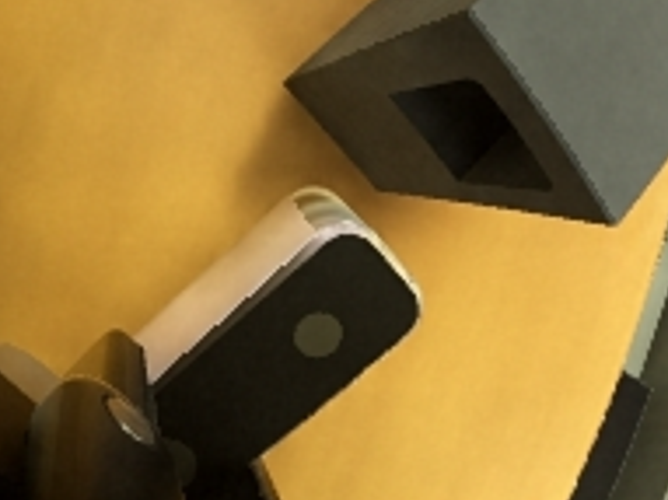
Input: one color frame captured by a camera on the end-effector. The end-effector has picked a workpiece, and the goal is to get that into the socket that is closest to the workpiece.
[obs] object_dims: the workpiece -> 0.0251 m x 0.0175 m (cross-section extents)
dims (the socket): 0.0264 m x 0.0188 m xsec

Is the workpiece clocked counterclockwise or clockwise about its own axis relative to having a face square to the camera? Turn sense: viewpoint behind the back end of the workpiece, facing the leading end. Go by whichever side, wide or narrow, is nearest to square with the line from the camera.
Clockwise
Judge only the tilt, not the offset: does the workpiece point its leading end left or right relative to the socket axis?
Right
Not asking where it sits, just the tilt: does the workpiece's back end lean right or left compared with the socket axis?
Left
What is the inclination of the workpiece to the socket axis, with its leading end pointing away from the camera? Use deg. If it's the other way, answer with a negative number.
-11
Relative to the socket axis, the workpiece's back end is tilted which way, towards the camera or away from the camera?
Away
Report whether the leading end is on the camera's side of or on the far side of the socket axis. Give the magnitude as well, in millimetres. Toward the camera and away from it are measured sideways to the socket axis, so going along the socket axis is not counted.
Camera's side, 2.3 mm
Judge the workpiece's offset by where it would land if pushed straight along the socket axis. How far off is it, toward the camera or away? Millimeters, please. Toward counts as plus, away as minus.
+2.3 mm
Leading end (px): (373, 234)
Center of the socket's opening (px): (466, 137)
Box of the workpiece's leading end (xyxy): [320, 178, 437, 305]
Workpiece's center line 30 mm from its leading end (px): (207, 380)
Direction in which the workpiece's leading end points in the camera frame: [0.73, -0.65, -0.18]
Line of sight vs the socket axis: 66°
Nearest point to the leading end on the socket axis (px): (371, 236)
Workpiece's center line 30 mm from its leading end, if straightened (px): (211, 399)
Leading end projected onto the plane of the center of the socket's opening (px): (471, 133)
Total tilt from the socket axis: 11°
